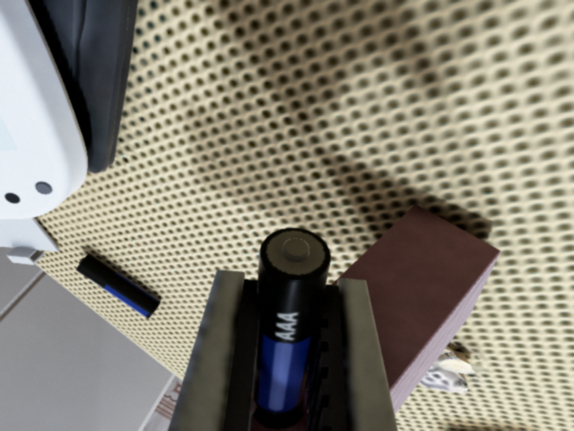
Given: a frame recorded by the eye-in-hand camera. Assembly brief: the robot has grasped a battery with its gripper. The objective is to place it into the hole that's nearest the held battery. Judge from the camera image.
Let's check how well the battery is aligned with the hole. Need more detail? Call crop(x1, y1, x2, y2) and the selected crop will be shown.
crop(180, 231, 380, 431)
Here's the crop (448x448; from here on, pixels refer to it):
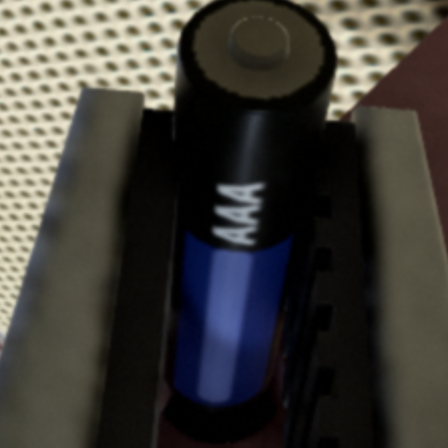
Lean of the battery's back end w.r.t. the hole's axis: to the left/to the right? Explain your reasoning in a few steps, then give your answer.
Leading end at (216, 360)
30 mm back along its center line: (242, 167)
If it were straight, that would be at (213, 176)
The difference has a component of 28.8 px to the right
At about 13.71 px/mm, that's 28.8 / 13.71 = 2.1 mm
Its back end leans asin(2.1 / 30) = 4° that way, so its leading end points to the left
=> Right
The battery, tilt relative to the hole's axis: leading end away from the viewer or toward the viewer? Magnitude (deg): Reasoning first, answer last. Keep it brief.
Leading end at (216, 360)
30 mm back along its center line: (242, 167)
If it were straight, that would be at (213, 176)
The difference has a component of 8.8 px away from the viewer
At about 11.56 px/mm, that's 8.8 / 11.56 = 0.8 mm
Its back end leans asin(0.8 / 30) = 2° that way, so its leading end points toward the viewer
=> Toward, 2°
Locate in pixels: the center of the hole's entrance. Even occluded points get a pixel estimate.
(219, 376)
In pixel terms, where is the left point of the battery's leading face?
(158, 360)
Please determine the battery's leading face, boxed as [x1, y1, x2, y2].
[159, 308, 273, 417]
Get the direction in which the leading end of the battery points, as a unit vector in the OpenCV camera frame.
[-0.08, 0.72, 0.69]
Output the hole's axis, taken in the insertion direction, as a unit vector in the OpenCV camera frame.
[-0.01, 0.70, 0.71]
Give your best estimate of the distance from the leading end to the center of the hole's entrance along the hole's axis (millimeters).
2.9 mm
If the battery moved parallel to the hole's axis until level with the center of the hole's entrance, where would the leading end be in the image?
(216, 374)
